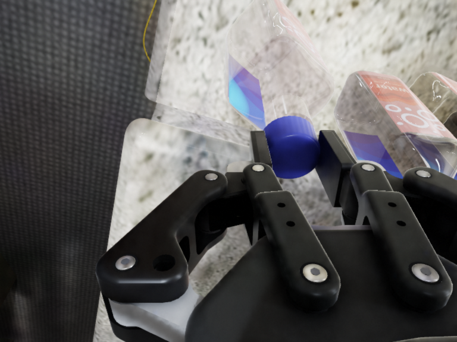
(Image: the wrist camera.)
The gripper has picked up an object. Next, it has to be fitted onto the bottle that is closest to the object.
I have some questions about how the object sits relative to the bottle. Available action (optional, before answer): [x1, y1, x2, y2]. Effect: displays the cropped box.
[240, 70, 340, 170]
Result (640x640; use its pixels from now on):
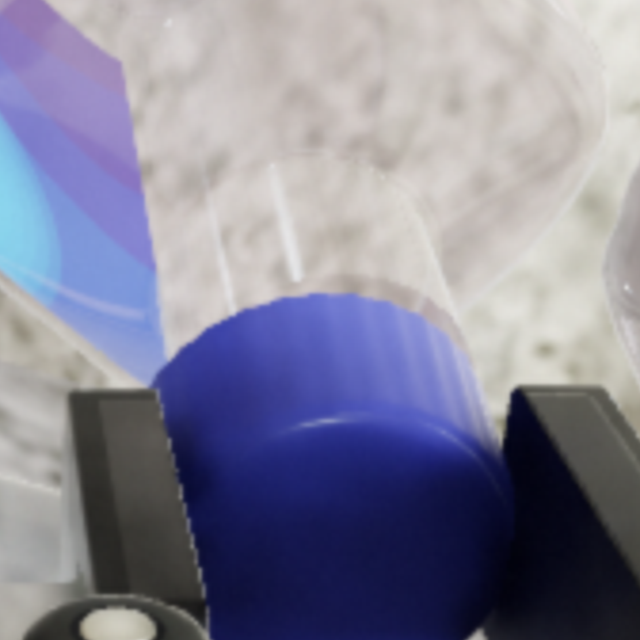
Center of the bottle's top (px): (325, 405)

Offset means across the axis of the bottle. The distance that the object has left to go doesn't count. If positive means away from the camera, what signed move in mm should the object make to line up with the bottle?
-2.1 mm

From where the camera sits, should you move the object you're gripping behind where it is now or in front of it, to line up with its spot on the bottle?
In front
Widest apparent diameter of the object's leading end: 366 px
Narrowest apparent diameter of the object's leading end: 290 px
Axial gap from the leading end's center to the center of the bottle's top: 2.8 mm
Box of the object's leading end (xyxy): [128, 293, 488, 589]
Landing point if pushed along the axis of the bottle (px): (302, 431)
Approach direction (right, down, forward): [0.00, -0.64, 0.77]
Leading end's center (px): (306, 449)

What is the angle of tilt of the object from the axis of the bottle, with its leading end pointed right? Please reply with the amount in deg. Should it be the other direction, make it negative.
0

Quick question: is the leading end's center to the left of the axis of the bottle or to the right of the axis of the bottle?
Left

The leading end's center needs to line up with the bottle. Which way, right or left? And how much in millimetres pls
2.4 mm right
